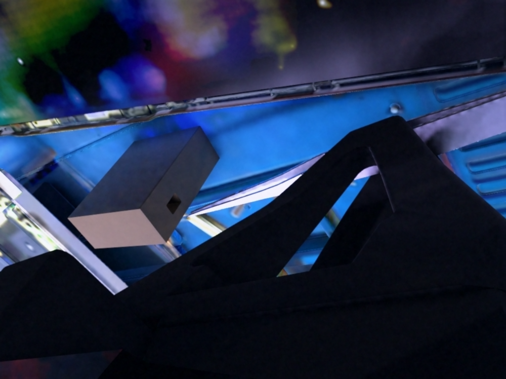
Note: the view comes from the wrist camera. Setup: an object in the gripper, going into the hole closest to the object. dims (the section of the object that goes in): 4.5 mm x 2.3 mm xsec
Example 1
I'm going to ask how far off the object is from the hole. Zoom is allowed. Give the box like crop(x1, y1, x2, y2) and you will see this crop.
crop(150, 160, 280, 290)
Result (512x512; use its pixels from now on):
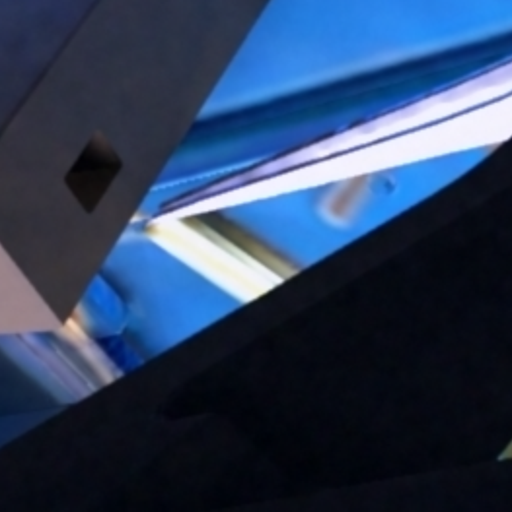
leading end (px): (158, 212)
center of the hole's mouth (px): (93, 171)
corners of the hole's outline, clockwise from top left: (98, 127), (124, 164), (89, 216), (62, 179)
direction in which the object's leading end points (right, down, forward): [-0.78, 0.26, 0.57]
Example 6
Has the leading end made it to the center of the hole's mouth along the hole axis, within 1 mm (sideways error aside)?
yes
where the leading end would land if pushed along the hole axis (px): (154, 212)
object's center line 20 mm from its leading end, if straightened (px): (349, 191)
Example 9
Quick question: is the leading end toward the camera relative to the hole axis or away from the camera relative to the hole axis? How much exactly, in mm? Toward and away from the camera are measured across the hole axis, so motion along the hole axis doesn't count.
7.0 mm away
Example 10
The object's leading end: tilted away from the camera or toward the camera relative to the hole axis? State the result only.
away
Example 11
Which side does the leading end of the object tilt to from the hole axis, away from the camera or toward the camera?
away
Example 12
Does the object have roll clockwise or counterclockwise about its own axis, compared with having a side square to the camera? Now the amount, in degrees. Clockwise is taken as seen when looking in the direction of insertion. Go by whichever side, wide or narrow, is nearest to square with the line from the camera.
30° counterclockwise
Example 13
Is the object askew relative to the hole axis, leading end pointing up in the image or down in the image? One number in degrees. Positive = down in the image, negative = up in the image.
9
